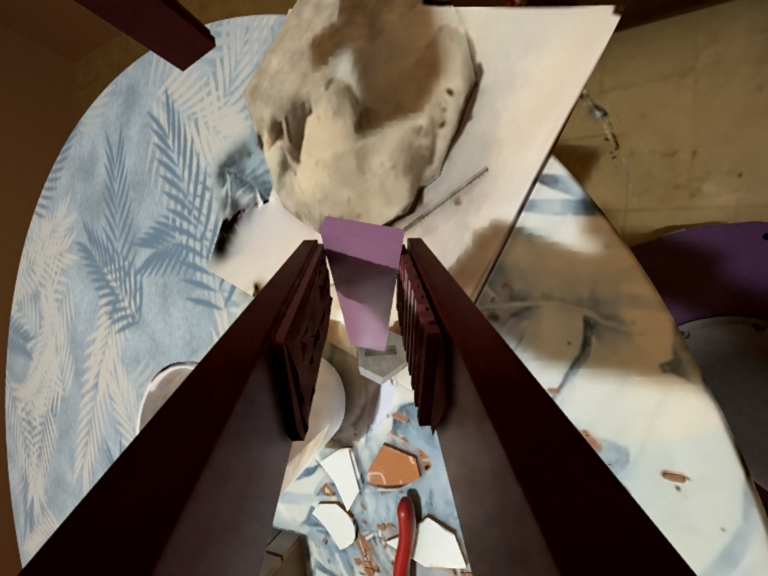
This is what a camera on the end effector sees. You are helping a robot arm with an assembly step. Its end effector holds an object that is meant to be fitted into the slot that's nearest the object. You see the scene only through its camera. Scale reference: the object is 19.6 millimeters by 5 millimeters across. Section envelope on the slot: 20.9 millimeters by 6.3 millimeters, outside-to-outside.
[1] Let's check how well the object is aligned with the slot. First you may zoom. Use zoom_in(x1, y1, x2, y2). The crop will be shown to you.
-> zoom_in(320, 280, 430, 390)
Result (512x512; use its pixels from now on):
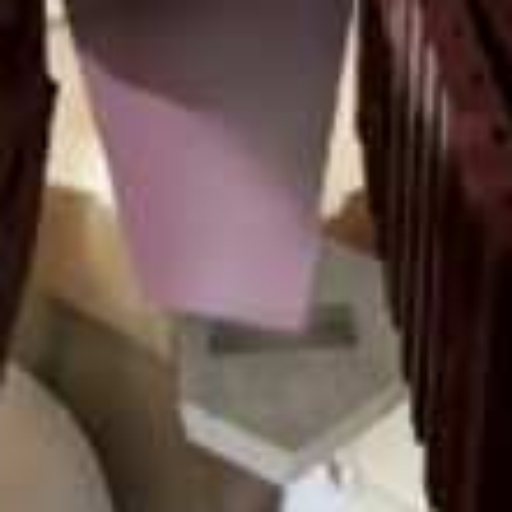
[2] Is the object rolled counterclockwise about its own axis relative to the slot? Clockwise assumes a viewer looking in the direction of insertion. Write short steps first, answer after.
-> Across its leading end, its midline runs from (147,282) to (304,312)
Matched to the slot, that would run from (145,302) to (305,292)
So it's rolled about 15° clockwise
So: no
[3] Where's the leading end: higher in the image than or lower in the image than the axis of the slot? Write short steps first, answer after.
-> Leading end at (225,297), slot at (283,328)
Gap along the axis ≈ 26.4 mm
Pushed straight in, it lands at (229,345)
Its miss has a component of 17.2 px down in the image
Scale that way ≈ 7.1 px/mm
Offset = 17.2 / 7.1 = 2.4 mm
So: lower
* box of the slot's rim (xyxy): [208, 301, 359, 356]
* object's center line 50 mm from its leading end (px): (218,146)
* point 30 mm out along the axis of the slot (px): (289,270)
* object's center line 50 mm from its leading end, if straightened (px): (215,150)
